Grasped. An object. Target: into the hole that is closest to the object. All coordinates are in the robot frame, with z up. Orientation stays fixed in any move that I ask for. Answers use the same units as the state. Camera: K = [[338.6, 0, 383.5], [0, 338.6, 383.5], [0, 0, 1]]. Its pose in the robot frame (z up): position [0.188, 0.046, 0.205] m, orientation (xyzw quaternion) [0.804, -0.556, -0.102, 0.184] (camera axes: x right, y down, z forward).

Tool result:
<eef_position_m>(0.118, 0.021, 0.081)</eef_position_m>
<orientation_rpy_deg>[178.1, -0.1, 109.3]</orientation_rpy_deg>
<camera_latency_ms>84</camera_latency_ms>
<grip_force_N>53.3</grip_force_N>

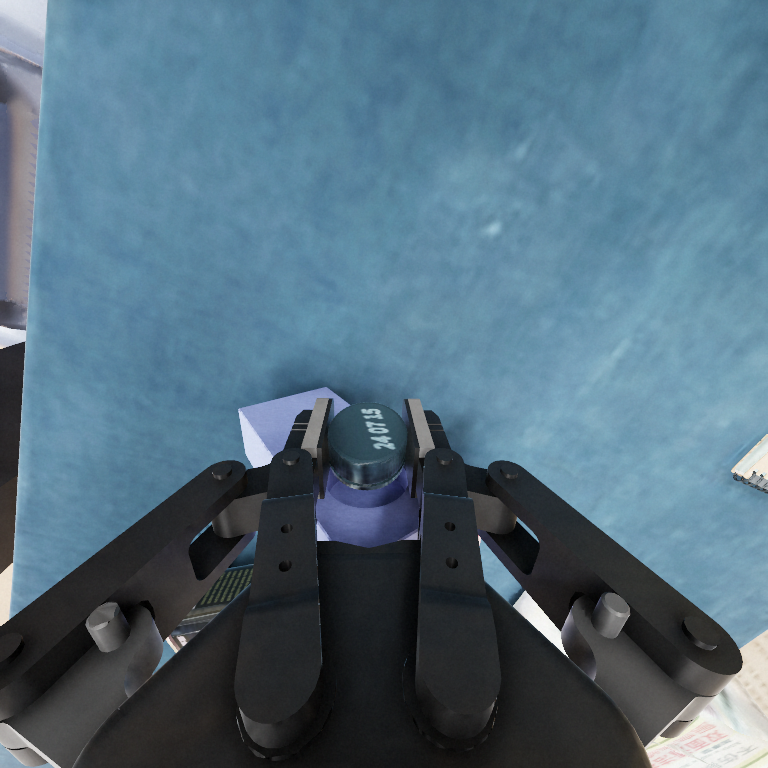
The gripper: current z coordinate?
0.081
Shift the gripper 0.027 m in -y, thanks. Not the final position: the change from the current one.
(0.000, -0.027, 0.000)
